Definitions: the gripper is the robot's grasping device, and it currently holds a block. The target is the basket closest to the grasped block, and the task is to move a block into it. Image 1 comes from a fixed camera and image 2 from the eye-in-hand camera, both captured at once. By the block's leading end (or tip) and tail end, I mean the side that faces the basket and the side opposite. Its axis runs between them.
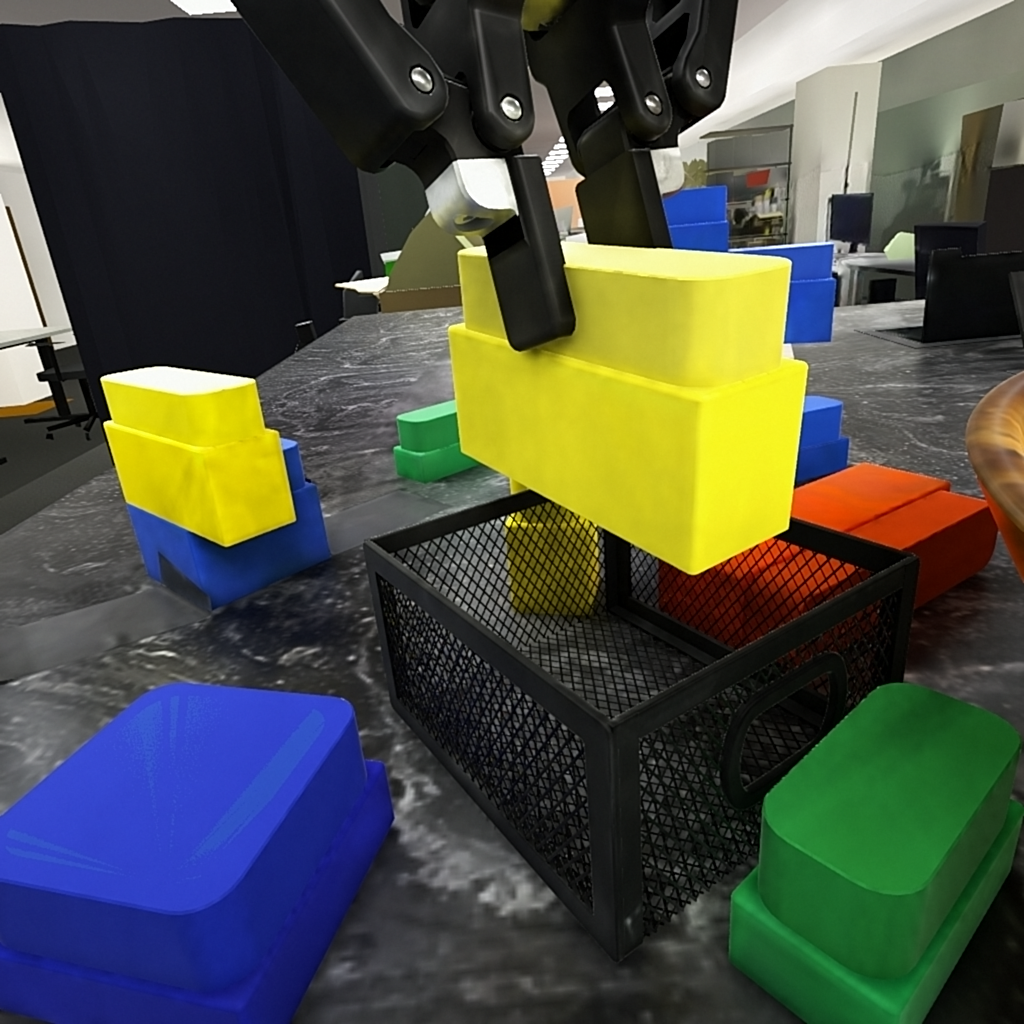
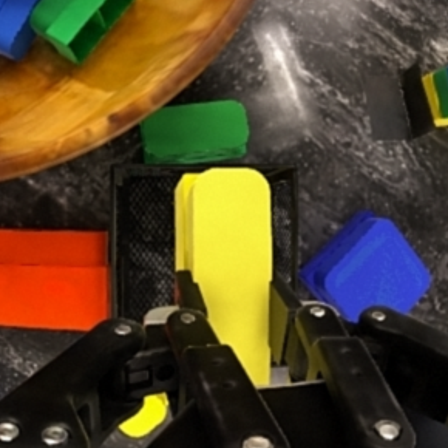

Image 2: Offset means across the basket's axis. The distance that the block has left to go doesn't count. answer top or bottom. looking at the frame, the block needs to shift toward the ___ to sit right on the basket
top

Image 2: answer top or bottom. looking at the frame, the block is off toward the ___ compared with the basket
bottom

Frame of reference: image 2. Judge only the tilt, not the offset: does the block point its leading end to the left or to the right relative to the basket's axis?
left

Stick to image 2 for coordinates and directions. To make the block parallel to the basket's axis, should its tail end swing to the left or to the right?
left

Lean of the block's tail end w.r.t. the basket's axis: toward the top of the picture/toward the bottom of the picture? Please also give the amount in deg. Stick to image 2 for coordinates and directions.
up, 4°

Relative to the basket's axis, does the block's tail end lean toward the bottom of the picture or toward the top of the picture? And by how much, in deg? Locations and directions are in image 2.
up, 4°
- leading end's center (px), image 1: (600,484)
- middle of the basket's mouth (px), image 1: (613,548)
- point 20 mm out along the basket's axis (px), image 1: (611,478)
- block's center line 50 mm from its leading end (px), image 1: (596,289)
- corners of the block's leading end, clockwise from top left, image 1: (459,451), (542,426), (791,528), (692,577)
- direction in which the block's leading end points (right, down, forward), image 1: [0.07, 0.89, 0.45]
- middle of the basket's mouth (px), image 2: (206,269)
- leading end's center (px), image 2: (208,285)
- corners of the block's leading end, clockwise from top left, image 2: (175,187), (238,187), (238,379), (175,382)
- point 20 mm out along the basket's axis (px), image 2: (211,274)
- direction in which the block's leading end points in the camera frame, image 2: [-0.02, 0.12, 0.99]
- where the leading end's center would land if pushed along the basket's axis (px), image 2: (204,281)
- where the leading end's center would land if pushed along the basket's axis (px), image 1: (602,540)

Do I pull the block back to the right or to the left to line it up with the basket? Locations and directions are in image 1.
right

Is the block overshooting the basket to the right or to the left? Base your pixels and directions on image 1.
left
